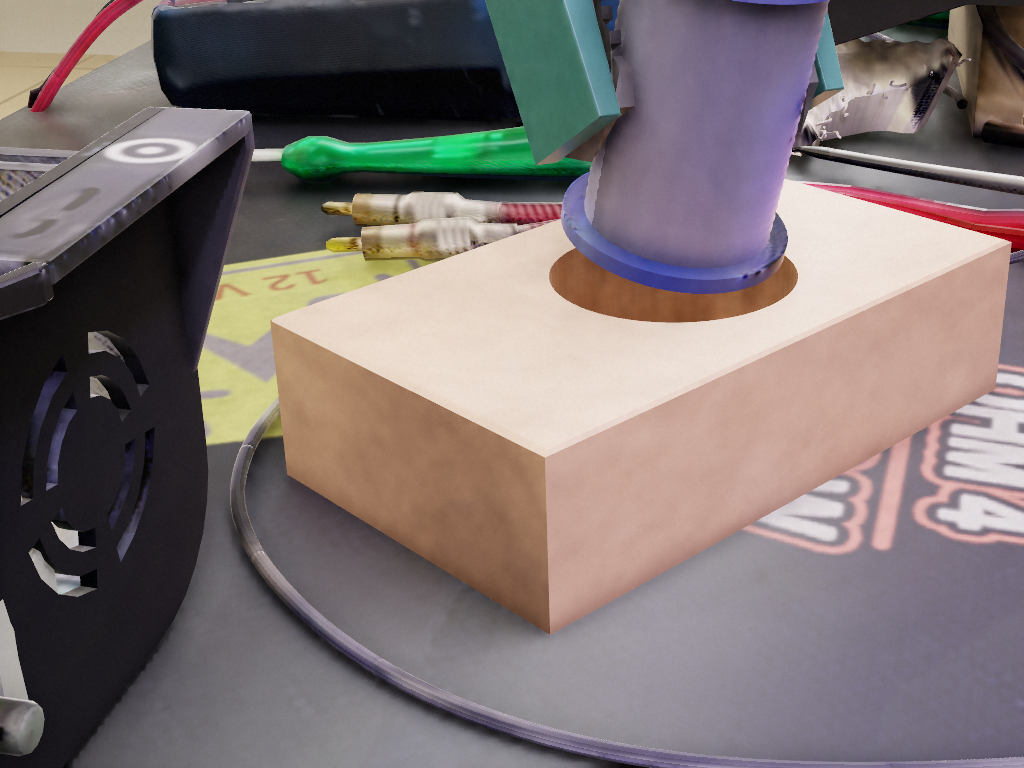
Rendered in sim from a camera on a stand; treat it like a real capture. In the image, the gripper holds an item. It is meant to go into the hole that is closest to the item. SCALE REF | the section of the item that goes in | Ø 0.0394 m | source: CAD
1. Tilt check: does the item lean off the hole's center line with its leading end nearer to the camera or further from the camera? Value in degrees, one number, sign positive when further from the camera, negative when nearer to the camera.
+10
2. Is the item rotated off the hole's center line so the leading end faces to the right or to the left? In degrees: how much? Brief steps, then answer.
Leading end at (672, 229)
30 mm back along its center line: (707, 71)
If it were straight, that would be at (674, 58)
The difference has a component of 33.5 px to the right
At about 6.16 px/mm, that's 33.5 / 6.16 = 5.4 mm
Its back end leans asin(5.4 / 30) = 10° that way, so its leading end points to the left
=> 10 deg left
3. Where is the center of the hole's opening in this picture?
(672, 272)
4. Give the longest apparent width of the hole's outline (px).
248
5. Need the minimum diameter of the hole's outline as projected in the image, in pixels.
93
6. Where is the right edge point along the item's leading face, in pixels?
(785, 247)
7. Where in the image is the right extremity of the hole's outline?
(798, 273)
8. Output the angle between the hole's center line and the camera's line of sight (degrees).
68
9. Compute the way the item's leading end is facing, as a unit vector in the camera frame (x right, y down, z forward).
[-0.13, 0.79, 0.59]
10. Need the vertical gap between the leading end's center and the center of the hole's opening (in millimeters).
8.1
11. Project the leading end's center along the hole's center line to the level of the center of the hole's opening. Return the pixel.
(672, 273)
